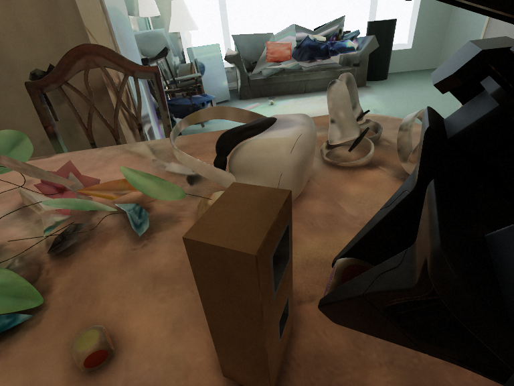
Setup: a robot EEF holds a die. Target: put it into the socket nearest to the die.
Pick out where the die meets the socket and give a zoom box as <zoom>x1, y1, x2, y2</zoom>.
<zoom>210, 200, 380, 370</zoom>
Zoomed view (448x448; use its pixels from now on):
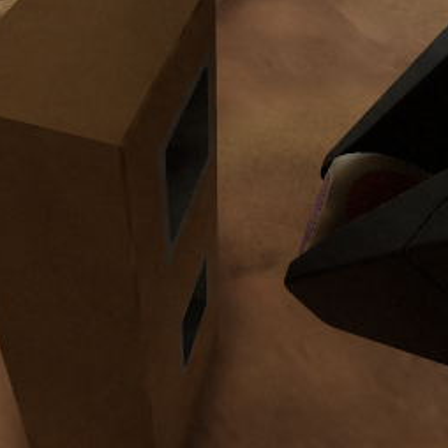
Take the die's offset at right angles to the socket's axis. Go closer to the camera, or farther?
Farther.
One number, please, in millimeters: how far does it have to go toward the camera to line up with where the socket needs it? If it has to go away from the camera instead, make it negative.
-13 mm
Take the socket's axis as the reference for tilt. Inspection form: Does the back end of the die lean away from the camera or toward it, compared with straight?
The back end leans 7.4° away from the camera.
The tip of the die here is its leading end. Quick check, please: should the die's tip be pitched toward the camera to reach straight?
No
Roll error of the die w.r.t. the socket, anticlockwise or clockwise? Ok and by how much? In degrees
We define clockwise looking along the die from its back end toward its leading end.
13.7° anticlockwise
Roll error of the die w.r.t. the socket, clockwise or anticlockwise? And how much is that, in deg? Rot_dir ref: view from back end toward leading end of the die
13.7° anticlockwise
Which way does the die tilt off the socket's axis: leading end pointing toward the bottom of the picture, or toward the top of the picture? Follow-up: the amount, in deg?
9.6° up
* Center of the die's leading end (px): (314, 213)
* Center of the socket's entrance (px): (189, 152)
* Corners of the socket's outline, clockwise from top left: (207, 61), (208, 154), (170, 247), (164, 150)
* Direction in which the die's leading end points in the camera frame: [-0.90, -0.33, 0.28]
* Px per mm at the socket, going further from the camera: 1.2
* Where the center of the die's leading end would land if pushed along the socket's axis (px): (168, 176)
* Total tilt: 12.1°
